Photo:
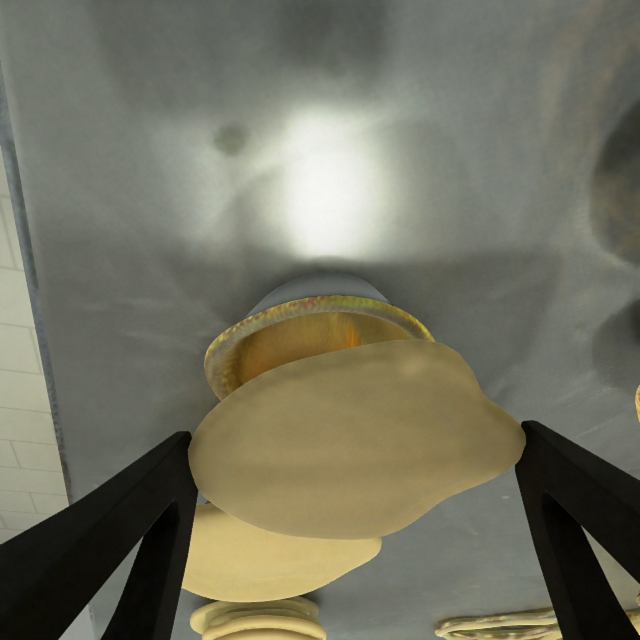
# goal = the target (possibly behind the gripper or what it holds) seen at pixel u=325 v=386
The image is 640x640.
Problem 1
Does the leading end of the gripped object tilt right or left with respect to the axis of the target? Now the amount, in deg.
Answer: right, 1°
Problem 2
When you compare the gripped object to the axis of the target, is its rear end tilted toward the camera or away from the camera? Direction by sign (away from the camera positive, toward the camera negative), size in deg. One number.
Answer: -1
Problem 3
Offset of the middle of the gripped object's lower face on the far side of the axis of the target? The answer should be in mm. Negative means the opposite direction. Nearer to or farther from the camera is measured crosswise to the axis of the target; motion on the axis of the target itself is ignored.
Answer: 5
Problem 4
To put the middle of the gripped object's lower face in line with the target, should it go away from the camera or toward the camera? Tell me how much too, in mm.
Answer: toward, 5 mm
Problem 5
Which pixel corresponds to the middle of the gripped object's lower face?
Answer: [360, 436]
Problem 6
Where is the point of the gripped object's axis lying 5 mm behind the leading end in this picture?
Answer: [361, 456]
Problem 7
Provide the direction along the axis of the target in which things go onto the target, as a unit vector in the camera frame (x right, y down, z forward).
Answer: [-0.02, -0.73, 0.68]
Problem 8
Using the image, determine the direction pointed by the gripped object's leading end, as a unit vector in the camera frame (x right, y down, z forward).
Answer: [0.00, -0.72, 0.70]
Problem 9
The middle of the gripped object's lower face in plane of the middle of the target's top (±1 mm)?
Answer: no
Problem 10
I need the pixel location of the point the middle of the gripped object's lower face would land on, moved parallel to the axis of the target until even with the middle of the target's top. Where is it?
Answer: [357, 396]
